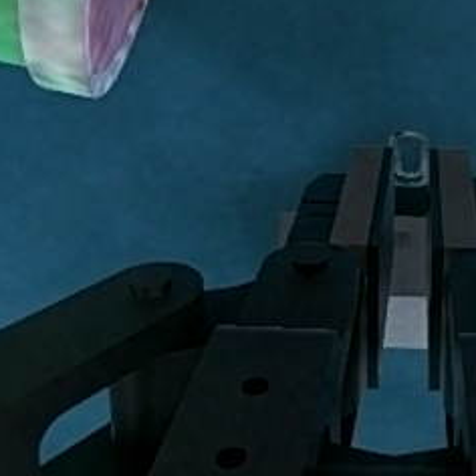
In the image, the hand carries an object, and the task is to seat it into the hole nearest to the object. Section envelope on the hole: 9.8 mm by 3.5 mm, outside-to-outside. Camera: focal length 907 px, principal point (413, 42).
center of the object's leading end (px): (407, 184)
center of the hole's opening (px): (385, 238)
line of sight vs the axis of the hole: 25°
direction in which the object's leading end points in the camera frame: [-0.04, 0.44, 0.90]
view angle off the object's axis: 17°
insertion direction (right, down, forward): [-0.11, 0.60, 0.79]
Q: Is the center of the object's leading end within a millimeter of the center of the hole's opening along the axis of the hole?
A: no
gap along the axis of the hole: 2.46 cm
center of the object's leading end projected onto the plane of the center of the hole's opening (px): (395, 240)
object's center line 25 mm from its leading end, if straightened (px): (424, 113)
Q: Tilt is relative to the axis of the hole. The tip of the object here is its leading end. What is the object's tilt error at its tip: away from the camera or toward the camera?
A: The tip is off by 12° away from the camera.
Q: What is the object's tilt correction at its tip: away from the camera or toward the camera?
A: The tip needs 12° toward the camera.
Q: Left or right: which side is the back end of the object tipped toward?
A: Left
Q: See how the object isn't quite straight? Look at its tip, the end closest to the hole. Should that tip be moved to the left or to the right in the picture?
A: Left
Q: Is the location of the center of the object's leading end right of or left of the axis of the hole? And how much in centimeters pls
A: right, 0.20 cm
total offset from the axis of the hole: 0.20 cm
